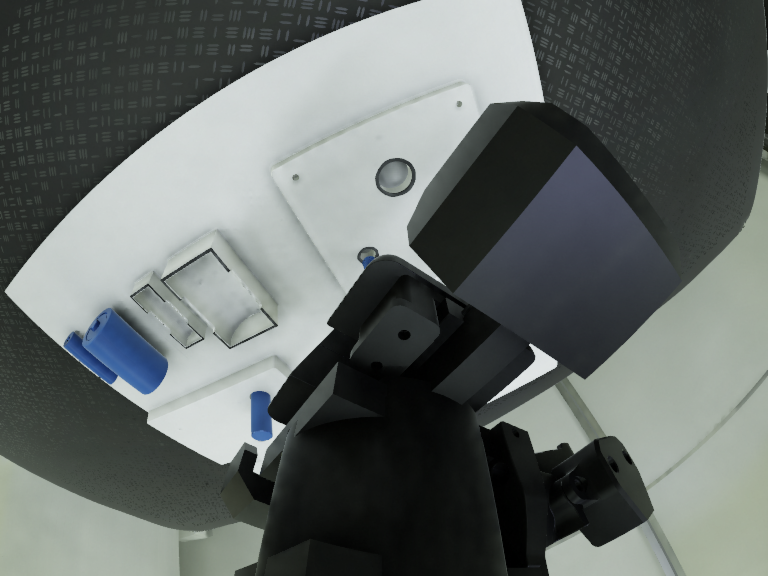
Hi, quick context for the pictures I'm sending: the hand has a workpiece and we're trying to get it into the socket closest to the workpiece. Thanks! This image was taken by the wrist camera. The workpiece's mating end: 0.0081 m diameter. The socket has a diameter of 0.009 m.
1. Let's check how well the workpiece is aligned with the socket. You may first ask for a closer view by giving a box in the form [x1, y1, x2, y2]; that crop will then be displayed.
[310, 200, 410, 300]
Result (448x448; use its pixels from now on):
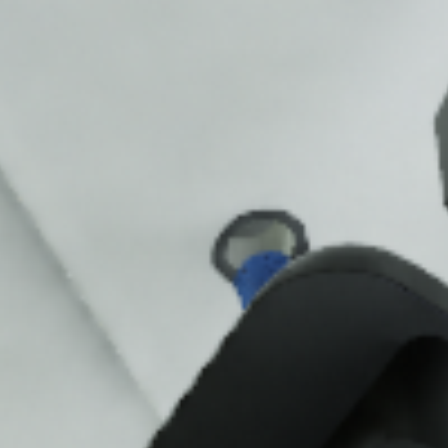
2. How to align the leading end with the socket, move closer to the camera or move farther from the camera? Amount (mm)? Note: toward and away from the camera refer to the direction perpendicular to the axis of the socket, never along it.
farther, 5.7 mm
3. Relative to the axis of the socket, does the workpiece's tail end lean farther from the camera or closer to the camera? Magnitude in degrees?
Can't tell exactly from this view: somewhere between 18° closer and 11° farther. I'd look again from closer, or from another side.
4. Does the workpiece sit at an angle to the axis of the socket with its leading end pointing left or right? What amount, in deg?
Unclear from this view: probably between 18° left and 12° right. A closer look or another angle would help.
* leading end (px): [266, 277]
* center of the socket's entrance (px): [261, 249]
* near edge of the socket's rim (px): [250, 222]
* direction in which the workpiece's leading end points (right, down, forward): [-0.32, -0.66, 0.68]
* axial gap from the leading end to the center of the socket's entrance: 13.8 mm
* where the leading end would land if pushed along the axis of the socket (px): [243, 217]
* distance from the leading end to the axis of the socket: 5.7 mm
